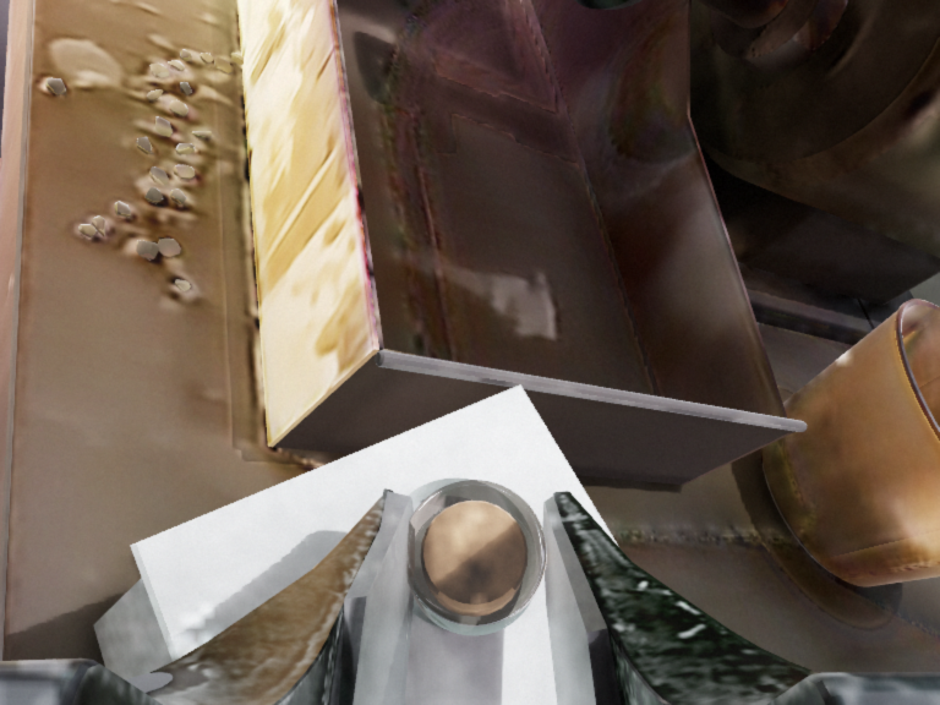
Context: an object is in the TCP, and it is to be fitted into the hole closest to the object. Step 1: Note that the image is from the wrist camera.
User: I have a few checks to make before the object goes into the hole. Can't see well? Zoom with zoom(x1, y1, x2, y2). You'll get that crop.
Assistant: zoom(300, 355, 650, 705)
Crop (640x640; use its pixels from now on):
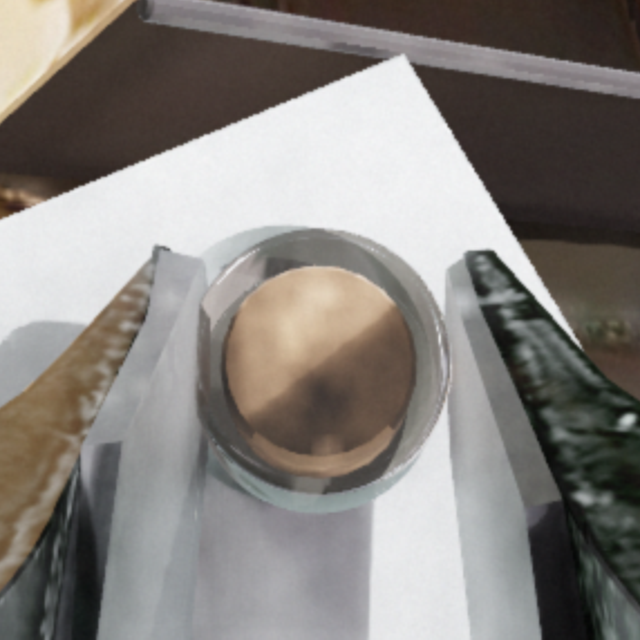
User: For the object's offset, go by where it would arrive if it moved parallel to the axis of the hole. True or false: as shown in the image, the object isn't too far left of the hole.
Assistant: True
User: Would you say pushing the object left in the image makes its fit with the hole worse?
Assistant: No
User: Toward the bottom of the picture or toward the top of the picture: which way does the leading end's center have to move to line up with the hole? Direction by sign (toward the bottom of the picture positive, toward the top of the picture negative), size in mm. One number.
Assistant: -4.0
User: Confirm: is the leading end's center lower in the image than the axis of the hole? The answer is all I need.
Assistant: yes
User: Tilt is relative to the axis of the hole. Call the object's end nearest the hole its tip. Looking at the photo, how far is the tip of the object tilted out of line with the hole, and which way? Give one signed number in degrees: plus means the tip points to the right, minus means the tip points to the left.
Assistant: 11°
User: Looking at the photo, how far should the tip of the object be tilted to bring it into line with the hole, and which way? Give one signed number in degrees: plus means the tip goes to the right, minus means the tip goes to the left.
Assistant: -11°
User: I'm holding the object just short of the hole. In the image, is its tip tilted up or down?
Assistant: Up
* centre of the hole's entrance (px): [293, 358]
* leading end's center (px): [317, 387]
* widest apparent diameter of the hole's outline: 288 px
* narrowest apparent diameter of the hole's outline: 272 px
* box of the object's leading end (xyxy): [197, 268, 437, 513]
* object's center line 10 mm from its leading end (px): [318, 368]
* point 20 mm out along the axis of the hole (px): [333, 295]
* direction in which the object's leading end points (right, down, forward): [-0.01, 0.41, 0.91]
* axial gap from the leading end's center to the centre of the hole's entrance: 3.7 mm
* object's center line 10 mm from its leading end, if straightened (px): [337, 358]
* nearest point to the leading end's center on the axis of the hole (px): [300, 347]
